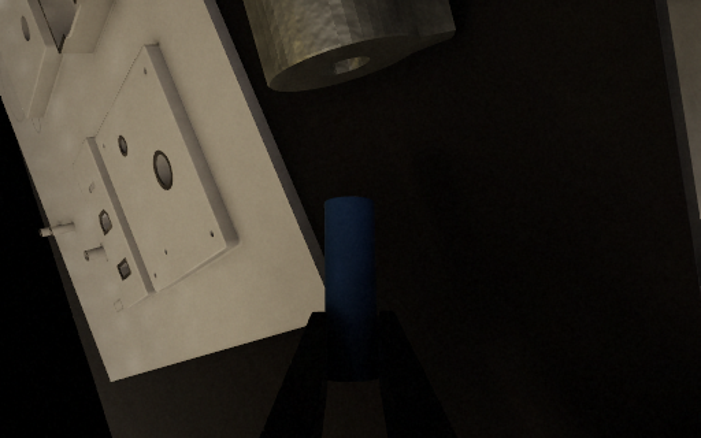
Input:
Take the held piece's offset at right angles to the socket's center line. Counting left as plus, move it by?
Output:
-8.8 mm
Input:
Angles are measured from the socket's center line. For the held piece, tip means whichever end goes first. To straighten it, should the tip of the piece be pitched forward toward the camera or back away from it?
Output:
The tip should be pitched forward toward the camera.
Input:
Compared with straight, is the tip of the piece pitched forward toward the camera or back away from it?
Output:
The tip is pitched back away from the camera.
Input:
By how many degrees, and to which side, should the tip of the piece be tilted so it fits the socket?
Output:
13.7° to the left
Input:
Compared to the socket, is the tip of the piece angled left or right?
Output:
Right.
